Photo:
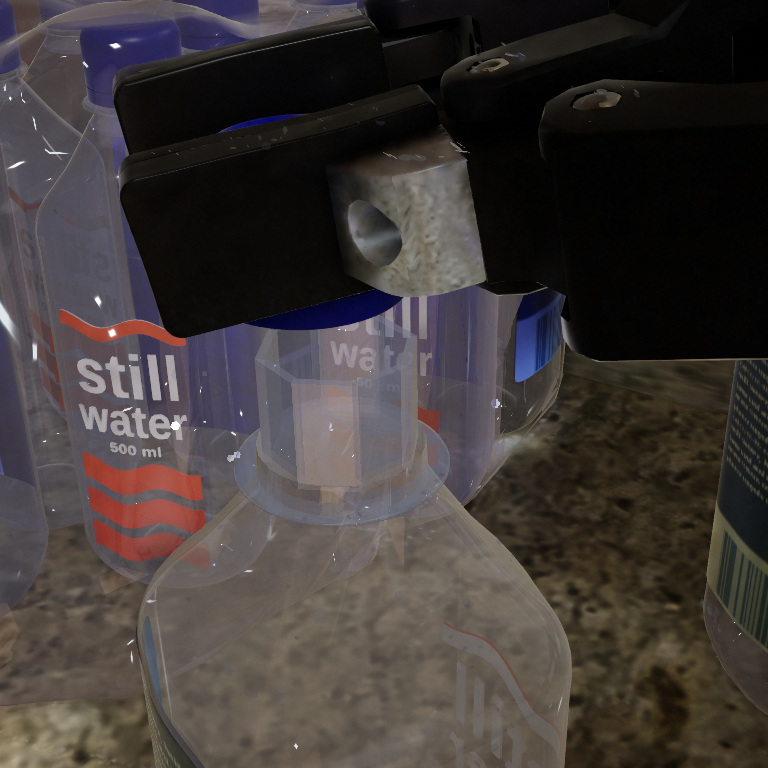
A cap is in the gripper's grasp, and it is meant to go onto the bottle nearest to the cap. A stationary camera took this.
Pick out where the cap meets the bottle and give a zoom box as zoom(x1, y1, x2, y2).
zoom(130, 230, 480, 580)
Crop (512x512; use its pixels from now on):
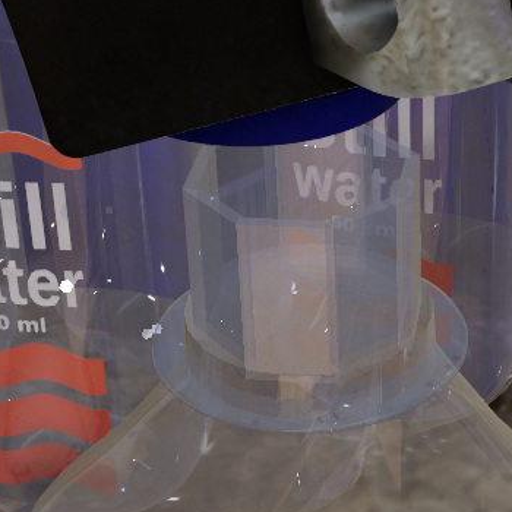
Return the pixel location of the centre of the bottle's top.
x=302, y=171
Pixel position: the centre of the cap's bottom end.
x=259, y=77
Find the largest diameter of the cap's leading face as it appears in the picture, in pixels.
307 px
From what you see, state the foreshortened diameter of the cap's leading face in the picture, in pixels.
130 px
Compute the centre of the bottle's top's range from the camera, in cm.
17.8 cm
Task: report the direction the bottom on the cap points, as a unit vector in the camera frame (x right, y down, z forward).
[0.02, 0.87, 0.50]
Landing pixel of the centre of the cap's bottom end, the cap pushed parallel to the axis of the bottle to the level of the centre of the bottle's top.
x=264, y=173
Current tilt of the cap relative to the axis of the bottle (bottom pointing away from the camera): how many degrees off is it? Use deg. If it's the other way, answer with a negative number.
+0.7
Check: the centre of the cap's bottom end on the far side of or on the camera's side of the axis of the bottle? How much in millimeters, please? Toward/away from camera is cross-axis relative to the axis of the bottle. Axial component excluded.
Camera's side, 0.1 mm
